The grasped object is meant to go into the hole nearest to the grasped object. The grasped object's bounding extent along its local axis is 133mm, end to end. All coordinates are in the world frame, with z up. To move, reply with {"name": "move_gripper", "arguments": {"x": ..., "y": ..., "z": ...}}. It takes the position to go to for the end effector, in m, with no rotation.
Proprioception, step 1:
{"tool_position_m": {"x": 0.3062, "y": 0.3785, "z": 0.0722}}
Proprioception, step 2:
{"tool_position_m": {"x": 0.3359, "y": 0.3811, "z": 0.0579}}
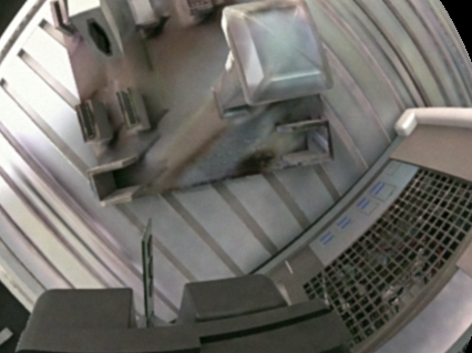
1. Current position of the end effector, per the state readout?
{"x": 0.3359, "y": 0.3811, "z": 0.0579}
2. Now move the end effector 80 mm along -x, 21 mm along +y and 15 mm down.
{"name": "move_gripper", "arguments": {"x": 0.2559, "y": 0.4021, "z": 0.0429}}
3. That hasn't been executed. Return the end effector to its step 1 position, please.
{"name": "move_gripper", "arguments": {"x": 0.3062, "y": 0.3785, "z": 0.0722}}
